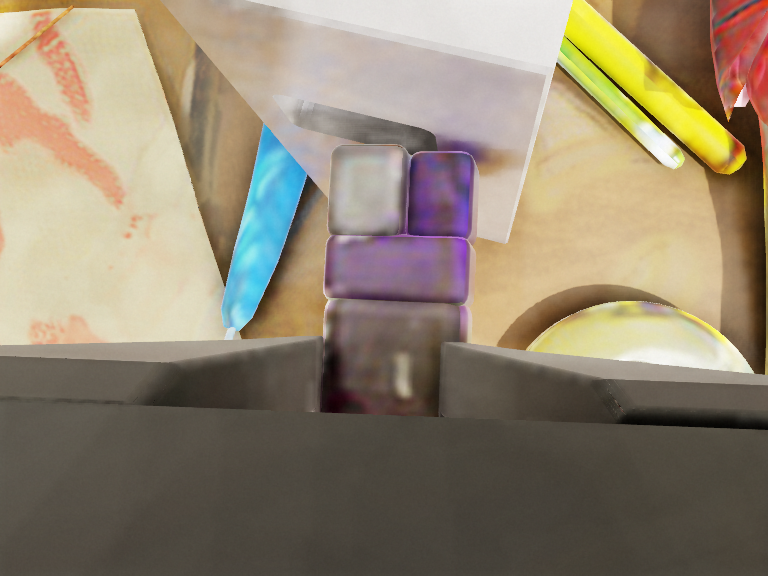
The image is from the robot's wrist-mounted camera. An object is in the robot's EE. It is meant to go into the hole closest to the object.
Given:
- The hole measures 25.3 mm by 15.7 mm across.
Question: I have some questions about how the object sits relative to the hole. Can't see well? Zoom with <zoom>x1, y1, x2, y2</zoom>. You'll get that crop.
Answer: <zoom>150, 0, 610, 460</zoom>
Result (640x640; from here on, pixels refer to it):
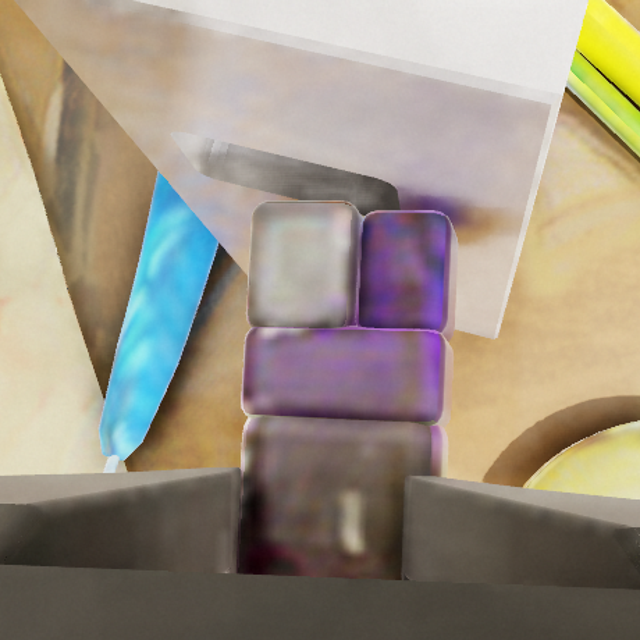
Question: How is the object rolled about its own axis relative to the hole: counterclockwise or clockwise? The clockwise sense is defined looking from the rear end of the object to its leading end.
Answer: Counterclockwise
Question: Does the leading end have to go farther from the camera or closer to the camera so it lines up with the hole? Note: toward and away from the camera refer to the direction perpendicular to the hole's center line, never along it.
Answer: Farther
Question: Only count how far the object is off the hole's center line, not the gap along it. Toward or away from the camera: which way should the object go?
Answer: Away from the camera
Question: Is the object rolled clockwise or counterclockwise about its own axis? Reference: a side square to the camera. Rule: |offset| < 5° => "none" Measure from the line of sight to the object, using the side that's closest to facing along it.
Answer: Counterclockwise
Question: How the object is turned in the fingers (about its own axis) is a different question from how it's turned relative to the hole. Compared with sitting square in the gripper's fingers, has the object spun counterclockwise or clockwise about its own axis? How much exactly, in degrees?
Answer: 13° counterclockwise
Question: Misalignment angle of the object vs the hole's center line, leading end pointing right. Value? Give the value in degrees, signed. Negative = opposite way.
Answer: -13
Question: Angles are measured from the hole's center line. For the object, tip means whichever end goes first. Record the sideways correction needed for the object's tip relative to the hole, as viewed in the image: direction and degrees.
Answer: Right, 13°
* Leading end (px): (355, 210)
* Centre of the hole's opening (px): (290, 178)
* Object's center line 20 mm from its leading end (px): (346, 390)
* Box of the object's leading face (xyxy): [253, 196, 452, 223]
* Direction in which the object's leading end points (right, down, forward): [0.05, -1.00, 0.06]
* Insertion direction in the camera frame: [0.27, -0.96, 0.07]
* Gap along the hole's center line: 1.5 mm
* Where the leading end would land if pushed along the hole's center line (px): (359, 197)
